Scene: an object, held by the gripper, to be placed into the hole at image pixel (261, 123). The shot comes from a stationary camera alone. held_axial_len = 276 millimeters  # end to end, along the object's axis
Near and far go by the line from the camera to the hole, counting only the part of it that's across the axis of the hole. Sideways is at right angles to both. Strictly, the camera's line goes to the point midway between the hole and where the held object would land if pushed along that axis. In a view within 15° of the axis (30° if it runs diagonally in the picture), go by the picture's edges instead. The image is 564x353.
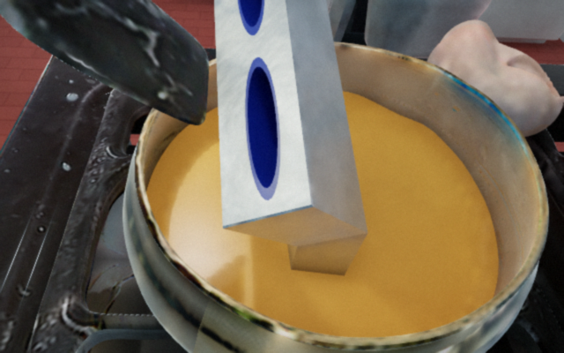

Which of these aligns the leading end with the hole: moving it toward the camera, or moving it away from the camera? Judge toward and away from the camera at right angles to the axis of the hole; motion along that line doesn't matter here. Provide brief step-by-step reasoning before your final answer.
Leading end at [207, 89], hole at [261, 123]
Gap along the axis ≈ 4.7 mm
Pushed straight in, it lands at [216, 95]
Its miss has a component of 53.5 px away from the camera
Scale that way ≈ 2.09 px/mm
Offset = 53.5 / 2.09 = 25.6 mm
Final answer: toward
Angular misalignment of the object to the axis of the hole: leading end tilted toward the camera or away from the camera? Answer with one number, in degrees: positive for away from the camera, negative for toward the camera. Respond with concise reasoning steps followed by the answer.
If it were straight, the object would be seen about 50° from end-on
It's seen about 59° from end-on
Its tail end leans 59 - 50 = 9° away from the camera, so its leading end points toward the camera
Final answer: -9
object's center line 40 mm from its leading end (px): [98, 17]
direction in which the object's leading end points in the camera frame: [0.60, 0.32, 0.73]
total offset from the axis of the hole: 25.6 mm
